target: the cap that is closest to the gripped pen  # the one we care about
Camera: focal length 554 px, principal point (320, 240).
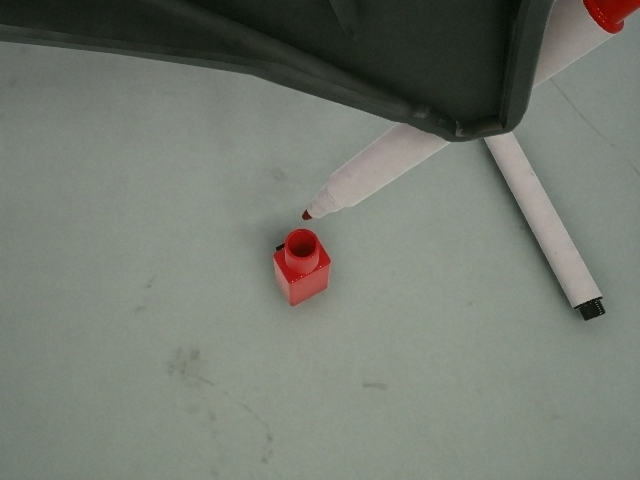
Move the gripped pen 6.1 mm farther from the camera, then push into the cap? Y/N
No. That move goes the wrong way. Tilt the gripped pen's rear end 30 degrees left, pivoting on its leading end. Move the gripped pen 6.1 mm closer to the camera. Then push it straight in.

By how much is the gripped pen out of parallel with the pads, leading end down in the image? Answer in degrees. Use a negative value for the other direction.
0
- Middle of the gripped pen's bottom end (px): (304, 217)
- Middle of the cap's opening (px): (302, 244)
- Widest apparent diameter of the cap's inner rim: 28 px
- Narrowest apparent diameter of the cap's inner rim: 26 px
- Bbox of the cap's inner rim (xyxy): [288, 231, 316, 257]
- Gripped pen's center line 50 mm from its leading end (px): (436, 123)
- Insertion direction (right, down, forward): [-0.03, 0.39, 0.92]
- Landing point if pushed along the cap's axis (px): (304, 223)
